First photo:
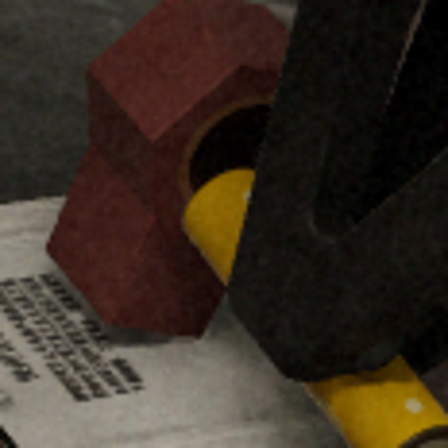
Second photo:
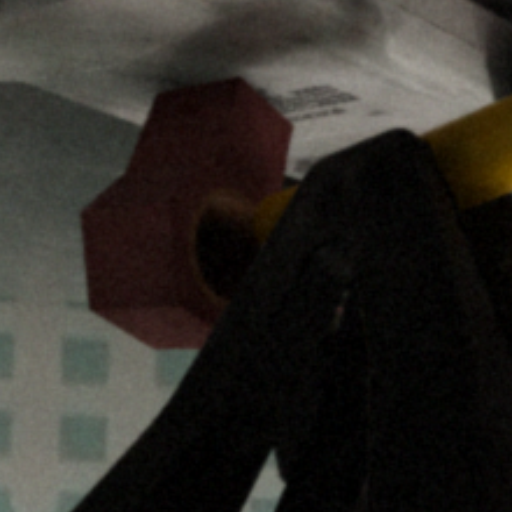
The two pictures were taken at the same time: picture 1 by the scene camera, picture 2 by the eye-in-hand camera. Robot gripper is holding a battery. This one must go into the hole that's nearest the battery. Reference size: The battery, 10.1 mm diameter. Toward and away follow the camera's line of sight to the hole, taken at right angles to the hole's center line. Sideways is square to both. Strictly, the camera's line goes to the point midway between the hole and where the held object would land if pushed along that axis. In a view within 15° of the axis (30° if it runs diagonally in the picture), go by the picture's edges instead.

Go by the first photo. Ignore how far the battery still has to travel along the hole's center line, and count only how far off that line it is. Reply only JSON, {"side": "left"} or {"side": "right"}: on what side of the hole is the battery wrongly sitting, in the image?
{"side": "left"}

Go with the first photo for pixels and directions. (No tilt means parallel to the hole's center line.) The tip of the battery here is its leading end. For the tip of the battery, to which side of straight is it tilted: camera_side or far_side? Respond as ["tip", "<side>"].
["tip", "camera_side"]

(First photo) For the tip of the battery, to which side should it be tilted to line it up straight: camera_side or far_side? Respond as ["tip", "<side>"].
["tip", "far_side"]

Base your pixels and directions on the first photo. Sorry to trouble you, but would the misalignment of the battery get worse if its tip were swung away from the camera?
No
